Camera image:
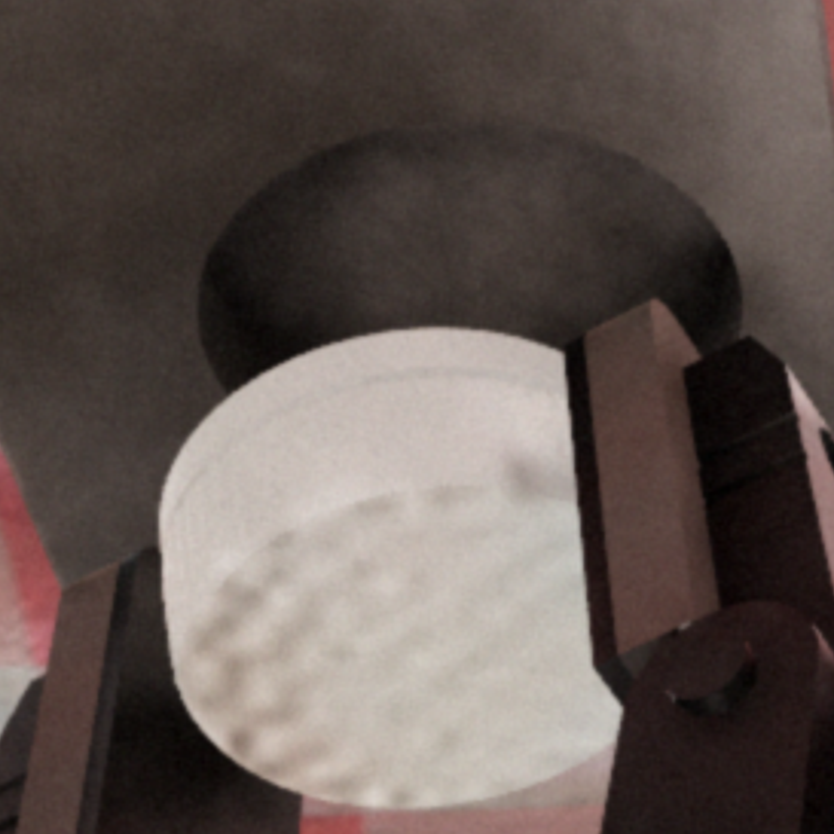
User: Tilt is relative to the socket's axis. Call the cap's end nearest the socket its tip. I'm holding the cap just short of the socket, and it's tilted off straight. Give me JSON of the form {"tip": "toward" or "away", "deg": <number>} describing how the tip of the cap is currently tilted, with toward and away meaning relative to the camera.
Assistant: {"tip": "away", "deg": 2}
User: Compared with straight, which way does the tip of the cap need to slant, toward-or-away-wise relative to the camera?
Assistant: Toward the camera
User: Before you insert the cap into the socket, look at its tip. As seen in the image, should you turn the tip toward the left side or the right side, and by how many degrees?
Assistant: The right side, 7 degrees
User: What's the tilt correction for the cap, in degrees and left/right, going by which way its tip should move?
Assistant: 7° right
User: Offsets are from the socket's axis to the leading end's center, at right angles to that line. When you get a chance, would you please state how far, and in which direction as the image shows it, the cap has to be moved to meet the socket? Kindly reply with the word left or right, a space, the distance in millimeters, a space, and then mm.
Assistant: right 4.2 mm
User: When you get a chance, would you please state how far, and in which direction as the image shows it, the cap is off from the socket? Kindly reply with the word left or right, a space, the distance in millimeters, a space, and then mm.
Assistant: left 4.2 mm
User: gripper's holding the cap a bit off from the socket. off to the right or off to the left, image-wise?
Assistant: to the left
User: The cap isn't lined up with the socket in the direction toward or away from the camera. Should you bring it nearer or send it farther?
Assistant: Nearer
